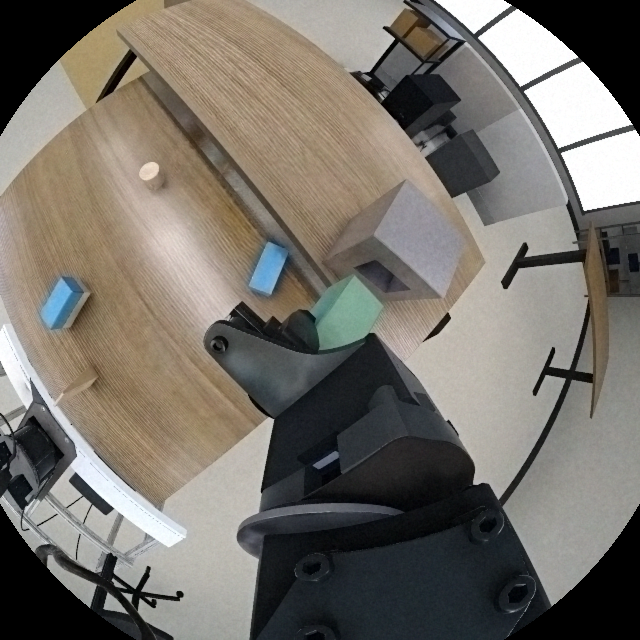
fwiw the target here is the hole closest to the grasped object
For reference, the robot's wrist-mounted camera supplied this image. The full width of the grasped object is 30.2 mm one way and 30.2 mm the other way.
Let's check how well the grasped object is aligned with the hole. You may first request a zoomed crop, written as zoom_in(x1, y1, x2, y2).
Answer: zoom_in(280, 200, 440, 360)
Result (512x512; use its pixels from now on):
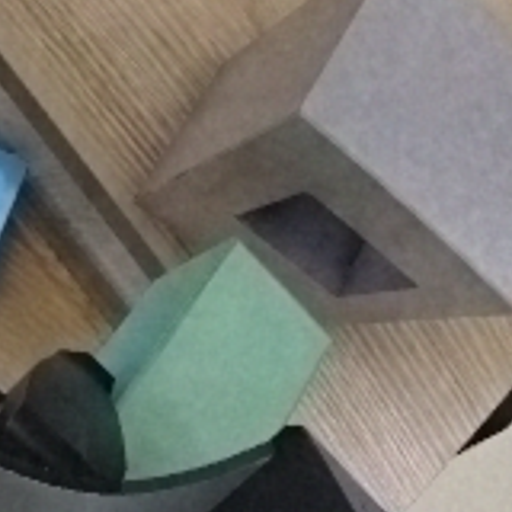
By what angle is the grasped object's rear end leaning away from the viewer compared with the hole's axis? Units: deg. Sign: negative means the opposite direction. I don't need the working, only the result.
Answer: -19.4
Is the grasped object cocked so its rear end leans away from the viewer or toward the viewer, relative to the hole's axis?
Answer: toward
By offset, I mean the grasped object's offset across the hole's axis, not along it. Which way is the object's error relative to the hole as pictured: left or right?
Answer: Left
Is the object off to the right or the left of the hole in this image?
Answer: The left
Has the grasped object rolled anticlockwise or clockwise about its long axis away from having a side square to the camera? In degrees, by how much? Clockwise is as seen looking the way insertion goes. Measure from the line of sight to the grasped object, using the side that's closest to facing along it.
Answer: clockwise, 21.1°
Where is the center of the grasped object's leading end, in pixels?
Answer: [243, 306]
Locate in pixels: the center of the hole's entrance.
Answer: [323, 249]
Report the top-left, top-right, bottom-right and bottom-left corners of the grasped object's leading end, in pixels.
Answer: [156, 277], [238, 231], [337, 339], [246, 369]
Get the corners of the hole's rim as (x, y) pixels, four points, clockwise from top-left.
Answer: [233, 216], [306, 190], [420, 287], [336, 297]
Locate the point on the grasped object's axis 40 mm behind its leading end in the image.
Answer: [146, 453]
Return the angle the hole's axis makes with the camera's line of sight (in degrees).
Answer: 66.7°
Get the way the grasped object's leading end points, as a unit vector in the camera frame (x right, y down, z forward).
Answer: [0.52, -0.72, 0.46]
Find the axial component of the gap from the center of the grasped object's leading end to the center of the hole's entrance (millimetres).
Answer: 20.3 mm
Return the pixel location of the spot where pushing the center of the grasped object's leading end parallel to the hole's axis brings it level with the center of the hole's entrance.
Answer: [287, 229]
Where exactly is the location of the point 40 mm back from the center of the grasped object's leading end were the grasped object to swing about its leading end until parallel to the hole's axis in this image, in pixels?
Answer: [146, 472]
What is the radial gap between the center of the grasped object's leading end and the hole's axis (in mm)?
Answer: 8.9 mm
